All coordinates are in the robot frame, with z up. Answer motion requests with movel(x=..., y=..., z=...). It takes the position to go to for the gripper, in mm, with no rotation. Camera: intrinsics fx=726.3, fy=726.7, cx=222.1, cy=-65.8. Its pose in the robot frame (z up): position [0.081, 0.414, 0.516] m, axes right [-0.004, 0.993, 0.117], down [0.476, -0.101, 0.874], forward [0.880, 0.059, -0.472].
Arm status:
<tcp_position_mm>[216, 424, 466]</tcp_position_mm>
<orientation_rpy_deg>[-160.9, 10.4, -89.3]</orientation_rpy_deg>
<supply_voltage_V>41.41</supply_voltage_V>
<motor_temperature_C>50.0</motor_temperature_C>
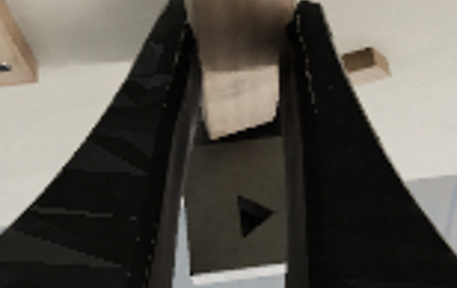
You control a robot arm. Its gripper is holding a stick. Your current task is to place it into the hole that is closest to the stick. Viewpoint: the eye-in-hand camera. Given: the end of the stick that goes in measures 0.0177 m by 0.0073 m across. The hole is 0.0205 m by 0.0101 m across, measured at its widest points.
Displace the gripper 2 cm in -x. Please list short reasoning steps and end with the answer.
Now at [216, 424, 466]
Move by [-20, 0, 0]
x: 216 - 20 = 196
y: 424 + 0 = 424
z: 466 + 0 = 466
So: movel(x=196, y=424, z=466)
